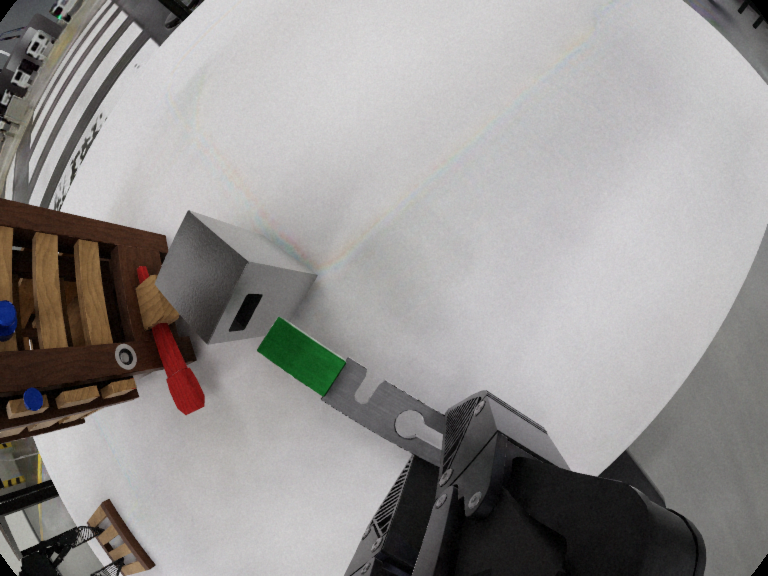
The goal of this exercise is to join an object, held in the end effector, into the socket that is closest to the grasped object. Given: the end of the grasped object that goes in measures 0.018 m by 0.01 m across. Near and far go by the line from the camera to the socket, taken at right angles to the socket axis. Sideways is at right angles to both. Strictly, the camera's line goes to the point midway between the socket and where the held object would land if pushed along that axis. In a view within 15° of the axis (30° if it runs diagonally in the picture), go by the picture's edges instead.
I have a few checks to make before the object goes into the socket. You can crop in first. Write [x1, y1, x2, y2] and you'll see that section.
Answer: [160, 230, 400, 470]
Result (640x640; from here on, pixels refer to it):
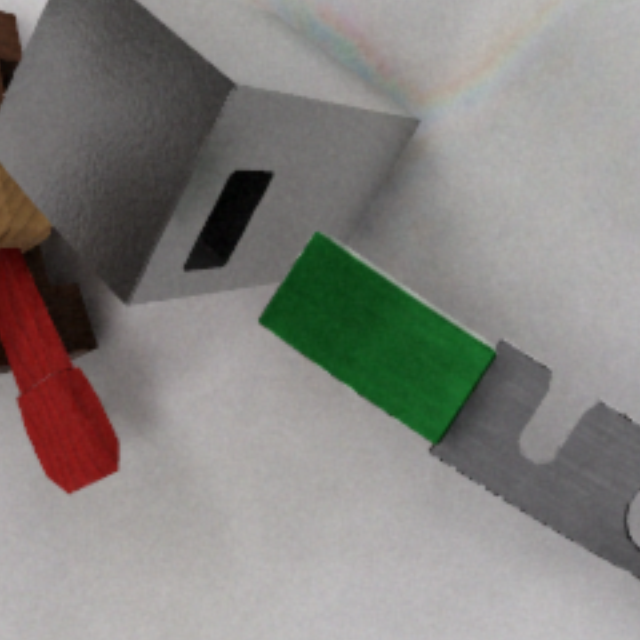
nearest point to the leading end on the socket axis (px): (293, 277)
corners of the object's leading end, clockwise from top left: (314, 228), (329, 233), (273, 321), (254, 321)
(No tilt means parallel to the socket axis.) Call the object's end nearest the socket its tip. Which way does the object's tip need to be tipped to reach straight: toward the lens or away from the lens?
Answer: Away from the lens, by 9°.
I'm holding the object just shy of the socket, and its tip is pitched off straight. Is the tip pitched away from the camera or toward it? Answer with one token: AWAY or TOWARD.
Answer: TOWARD
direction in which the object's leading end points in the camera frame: [-0.84, -0.54, 0.04]
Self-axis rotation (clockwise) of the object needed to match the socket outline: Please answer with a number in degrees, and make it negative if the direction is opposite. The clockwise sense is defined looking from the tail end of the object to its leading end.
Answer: -16
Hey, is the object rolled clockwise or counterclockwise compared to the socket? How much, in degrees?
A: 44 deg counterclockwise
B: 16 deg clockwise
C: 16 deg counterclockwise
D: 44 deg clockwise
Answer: B
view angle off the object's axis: 75 deg
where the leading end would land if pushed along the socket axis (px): (228, 219)
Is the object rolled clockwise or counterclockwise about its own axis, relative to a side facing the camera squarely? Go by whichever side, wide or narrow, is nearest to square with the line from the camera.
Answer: counterclockwise
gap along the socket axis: 16.2 mm
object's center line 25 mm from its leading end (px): (417, 363)
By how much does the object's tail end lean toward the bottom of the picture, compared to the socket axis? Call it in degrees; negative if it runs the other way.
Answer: -5
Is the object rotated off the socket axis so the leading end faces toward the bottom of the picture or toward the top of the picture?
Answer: down
